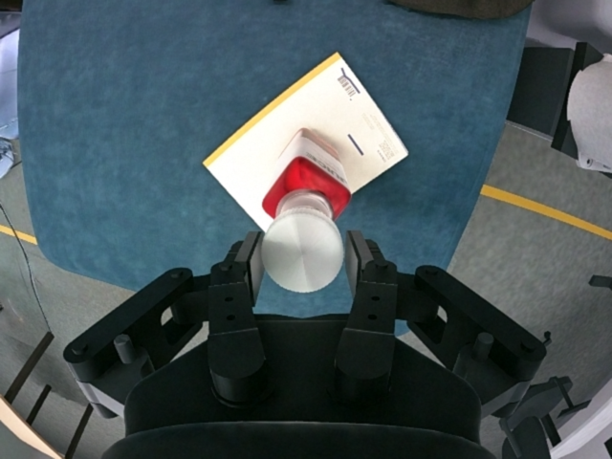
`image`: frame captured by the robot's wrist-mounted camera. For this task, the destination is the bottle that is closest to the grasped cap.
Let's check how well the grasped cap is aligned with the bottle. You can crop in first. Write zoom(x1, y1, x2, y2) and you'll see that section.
zoom(210, 150, 370, 310)
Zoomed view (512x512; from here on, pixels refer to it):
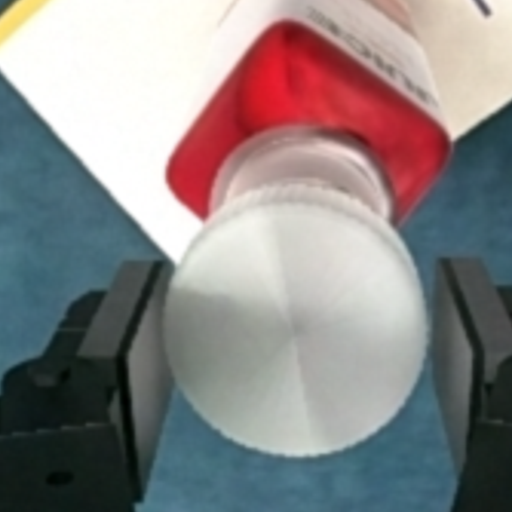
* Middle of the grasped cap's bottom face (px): (298, 303)
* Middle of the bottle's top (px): (301, 257)
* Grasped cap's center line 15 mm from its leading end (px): (296, 329)
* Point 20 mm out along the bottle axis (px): (300, 309)
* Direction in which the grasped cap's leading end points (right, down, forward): [0.01, -0.22, 0.98]
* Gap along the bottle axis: 32.1 mm
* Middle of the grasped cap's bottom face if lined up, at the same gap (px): (299, 346)
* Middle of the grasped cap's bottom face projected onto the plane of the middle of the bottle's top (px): (300, 218)
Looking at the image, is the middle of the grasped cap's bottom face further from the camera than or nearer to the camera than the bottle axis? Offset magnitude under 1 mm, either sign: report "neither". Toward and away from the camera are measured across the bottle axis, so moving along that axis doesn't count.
Nearer
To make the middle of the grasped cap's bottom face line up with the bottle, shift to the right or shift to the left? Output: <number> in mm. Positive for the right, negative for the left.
0.4
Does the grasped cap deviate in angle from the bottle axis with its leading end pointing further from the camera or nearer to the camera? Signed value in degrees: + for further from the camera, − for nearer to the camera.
16
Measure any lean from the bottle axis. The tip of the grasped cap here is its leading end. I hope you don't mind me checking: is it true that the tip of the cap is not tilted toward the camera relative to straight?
Yes
